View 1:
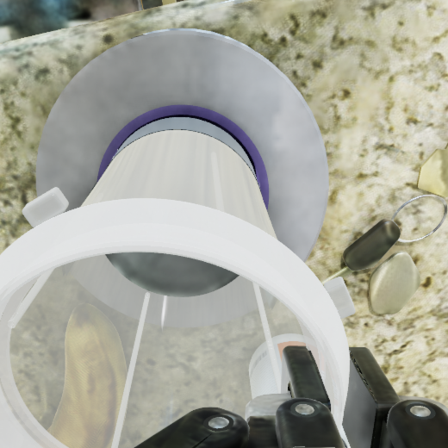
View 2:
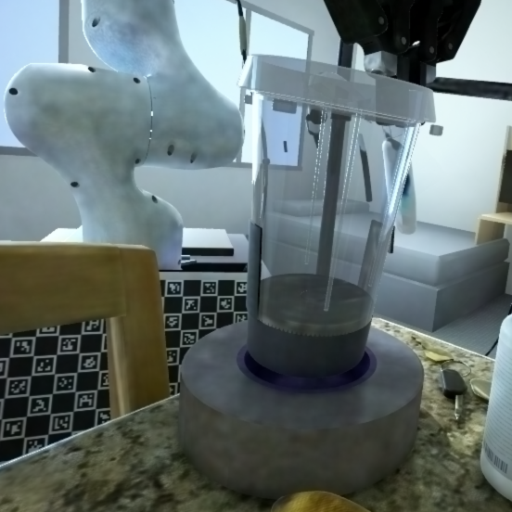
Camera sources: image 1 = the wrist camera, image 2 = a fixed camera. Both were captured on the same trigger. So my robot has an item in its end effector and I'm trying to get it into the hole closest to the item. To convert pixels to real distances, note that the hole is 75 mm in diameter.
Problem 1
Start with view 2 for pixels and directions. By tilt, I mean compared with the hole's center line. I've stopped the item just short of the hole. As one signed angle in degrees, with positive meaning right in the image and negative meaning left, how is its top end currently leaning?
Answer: 2°
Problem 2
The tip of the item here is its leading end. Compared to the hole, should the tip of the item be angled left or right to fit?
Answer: Right.
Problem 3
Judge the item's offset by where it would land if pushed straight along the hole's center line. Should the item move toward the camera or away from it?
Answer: toward
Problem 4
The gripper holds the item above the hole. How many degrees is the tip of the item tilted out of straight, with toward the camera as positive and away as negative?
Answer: -5°
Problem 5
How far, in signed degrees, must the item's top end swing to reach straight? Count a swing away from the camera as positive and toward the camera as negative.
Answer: +5°
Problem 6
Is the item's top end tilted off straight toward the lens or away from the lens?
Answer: Toward the lens, 5 degrees.
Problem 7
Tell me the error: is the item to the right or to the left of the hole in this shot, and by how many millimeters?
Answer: To the left, 1.9 millimeters
